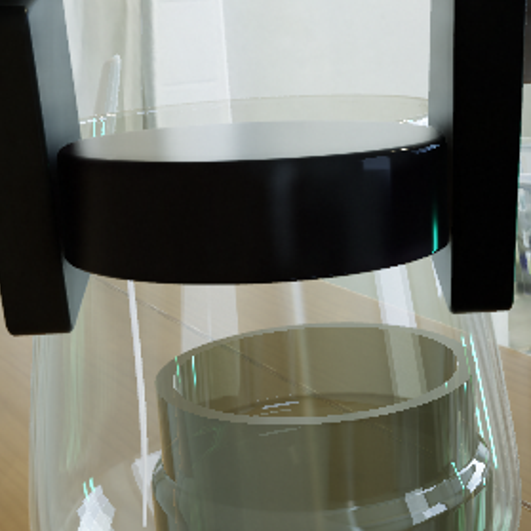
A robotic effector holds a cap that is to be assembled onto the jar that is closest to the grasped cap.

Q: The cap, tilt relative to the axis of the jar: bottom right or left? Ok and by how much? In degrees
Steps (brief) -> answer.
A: Bottom at (259, 242)
10 mm back along its center line: (255, 155)
If it were straight, that would be at (252, 156)
The difference has a component of 2.2 px right
At about 8.86 px/mm, that's 2.2 / 8.86 = 0.2 mm
Its tail end leans asin(0.2 / 10) = 1° that way, so its bottom points left
So: 1° left
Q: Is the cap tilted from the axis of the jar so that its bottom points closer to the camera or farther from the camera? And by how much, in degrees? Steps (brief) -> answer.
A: If it were straight, the cap would be seen about 78° from end-on
It's seen about 79° from end-on
Its tail end leans 79 - 78 = 1° farther from the camera, so its bottom points closer to the camera
So: 1° closer
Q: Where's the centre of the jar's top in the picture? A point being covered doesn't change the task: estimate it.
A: (315, 366)
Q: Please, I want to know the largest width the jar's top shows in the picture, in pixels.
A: 319
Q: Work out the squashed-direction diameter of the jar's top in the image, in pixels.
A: 100
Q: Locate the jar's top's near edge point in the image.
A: (323, 423)
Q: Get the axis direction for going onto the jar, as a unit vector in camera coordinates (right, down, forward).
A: [0.06, 0.96, 0.26]
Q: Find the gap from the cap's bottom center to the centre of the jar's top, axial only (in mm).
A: 16.1
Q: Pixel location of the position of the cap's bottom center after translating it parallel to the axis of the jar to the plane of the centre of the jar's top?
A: (270, 375)
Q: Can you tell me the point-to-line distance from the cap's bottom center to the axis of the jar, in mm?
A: 5.8
